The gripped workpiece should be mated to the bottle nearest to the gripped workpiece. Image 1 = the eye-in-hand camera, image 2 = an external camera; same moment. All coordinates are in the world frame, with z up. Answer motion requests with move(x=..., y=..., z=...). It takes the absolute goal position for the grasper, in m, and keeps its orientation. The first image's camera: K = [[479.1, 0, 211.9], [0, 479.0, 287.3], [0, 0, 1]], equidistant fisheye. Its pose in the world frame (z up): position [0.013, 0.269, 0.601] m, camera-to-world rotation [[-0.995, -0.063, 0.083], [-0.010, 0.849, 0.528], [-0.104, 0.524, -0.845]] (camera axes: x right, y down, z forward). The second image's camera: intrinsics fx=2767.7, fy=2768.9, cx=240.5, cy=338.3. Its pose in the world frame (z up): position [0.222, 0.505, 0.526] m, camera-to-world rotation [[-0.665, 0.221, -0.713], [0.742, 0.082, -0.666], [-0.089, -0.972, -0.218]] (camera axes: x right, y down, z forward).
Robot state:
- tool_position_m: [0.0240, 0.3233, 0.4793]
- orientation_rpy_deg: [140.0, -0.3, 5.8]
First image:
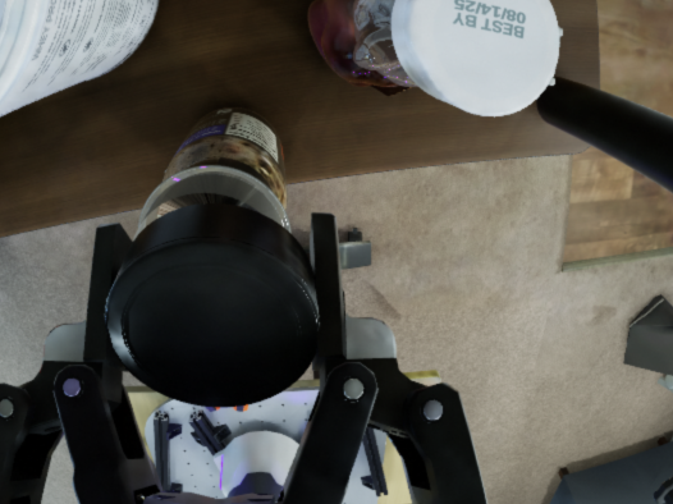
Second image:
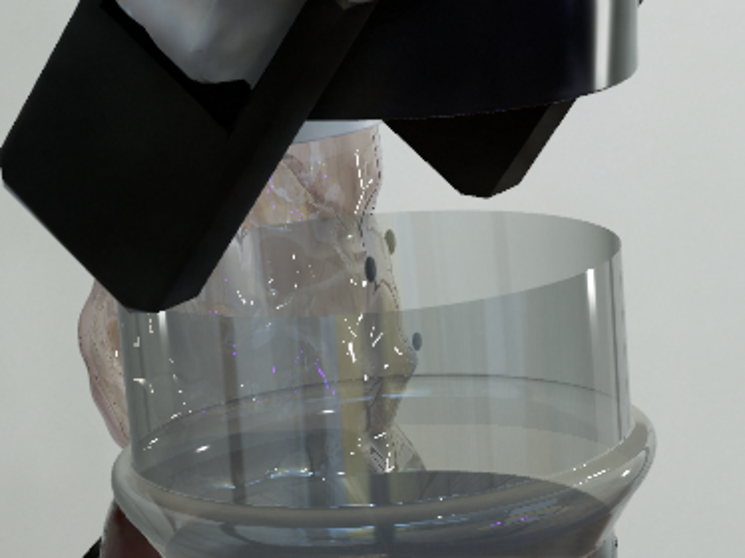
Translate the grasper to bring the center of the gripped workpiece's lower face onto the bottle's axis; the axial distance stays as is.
move(x=0.0286, y=0.3260, z=0.4793)
